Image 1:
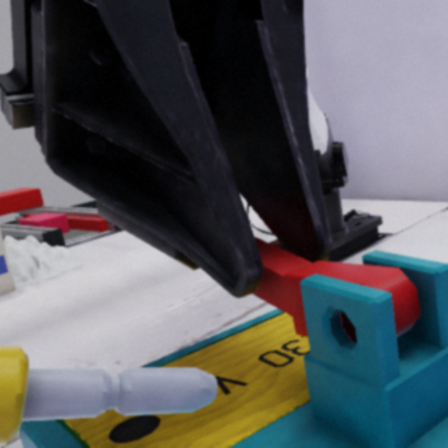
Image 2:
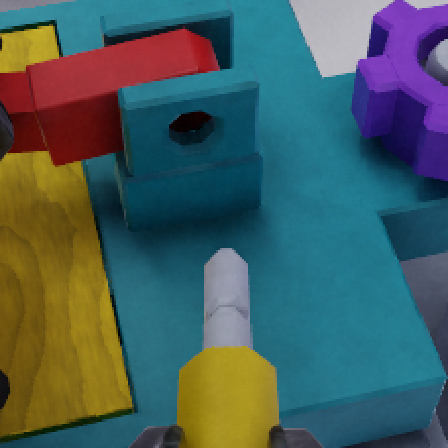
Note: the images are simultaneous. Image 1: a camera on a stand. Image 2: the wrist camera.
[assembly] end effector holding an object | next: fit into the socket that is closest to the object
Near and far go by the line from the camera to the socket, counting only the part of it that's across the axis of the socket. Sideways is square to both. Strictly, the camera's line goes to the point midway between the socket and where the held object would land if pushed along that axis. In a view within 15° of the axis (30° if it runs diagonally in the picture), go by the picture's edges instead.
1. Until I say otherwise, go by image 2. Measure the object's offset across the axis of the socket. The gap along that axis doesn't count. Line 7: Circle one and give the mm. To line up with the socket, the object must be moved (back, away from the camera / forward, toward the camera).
Back, away from the camera, 1 mm

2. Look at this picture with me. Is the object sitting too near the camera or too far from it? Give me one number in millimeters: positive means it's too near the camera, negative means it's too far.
+1 mm

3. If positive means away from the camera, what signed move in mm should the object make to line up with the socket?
+1 mm

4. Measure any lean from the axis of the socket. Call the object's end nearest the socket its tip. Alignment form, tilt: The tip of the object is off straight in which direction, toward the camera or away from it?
The tip is off straight by 22° away from the camera.

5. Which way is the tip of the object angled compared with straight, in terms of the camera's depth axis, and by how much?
Away from the camera, 22°

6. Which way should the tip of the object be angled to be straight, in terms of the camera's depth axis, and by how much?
Toward the camera, 22°

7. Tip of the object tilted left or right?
Right

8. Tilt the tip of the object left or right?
Left

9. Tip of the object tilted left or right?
Right
